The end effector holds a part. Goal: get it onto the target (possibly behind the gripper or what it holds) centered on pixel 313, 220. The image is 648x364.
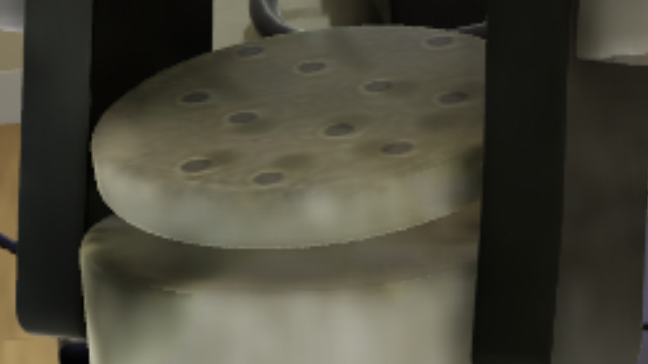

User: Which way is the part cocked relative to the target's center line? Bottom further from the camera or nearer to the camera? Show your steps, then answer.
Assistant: If it were straight, the part would be seen about 75° from end-on
It's seen about 68° from end-on
Its tail end leans 75 - 68 = 7° nearer to the camera, so its bottom points further from the camera
=> further
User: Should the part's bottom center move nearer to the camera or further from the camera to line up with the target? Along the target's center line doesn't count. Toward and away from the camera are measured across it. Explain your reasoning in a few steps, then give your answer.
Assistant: Bottom at [320, 157], target at [313, 220]
Gap along the axis ≈ 5.1 mm
Pushed straight on, it lands at [323, 213]
Its miss has a component of 5.9 px further from the camera
Scale that way ≈ 3.25 px/mm
Offset = 5.9 / 3.25 = 1.8 mm
=> nearer
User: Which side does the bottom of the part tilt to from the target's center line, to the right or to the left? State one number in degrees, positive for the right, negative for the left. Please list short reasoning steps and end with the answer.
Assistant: Bottom at [320, 157]
10 mm back along its center line: [305, 48]
If it were straight, that would be at [313, 43]
The difference has a component of 8.2 px to the left
At about 11.77 px/mm, that's 8.2 / 11.77 = 0.7 mm
Its tail end leans asin(0.7 / 10) = 4° that way, so its bottom points to the right
=> 4
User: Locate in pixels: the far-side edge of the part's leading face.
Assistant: [313, 77]
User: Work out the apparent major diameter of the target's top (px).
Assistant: 469 px
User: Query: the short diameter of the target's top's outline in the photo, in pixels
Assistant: 135 px
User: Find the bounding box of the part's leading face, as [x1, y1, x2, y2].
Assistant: [98, 73, 543, 253]
